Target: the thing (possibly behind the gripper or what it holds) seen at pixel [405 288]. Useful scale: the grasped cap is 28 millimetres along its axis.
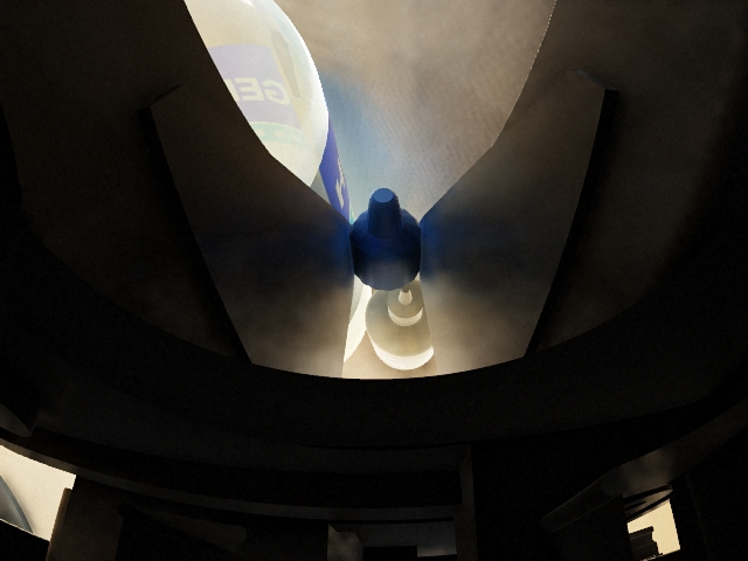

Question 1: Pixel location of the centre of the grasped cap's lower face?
(386, 259)
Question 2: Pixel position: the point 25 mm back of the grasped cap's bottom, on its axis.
(383, 203)
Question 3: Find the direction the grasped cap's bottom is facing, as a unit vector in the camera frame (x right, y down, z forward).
[0.06, 0.48, 0.88]
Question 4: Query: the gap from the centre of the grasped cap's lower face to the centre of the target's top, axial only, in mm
26.7 mm
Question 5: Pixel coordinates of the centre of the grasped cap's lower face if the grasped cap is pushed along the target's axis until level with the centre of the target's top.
(390, 290)
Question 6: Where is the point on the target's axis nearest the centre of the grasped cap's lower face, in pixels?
(405, 258)
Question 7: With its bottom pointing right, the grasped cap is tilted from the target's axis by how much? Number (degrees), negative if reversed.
-1
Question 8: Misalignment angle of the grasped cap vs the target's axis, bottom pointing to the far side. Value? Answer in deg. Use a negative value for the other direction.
-8
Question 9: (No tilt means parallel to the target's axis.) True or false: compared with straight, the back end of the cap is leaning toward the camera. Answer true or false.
false
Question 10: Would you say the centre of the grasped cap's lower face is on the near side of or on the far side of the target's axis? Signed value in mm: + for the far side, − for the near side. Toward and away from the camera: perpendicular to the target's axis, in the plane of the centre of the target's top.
-0.2
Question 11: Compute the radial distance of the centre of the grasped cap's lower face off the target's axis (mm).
5.3 mm
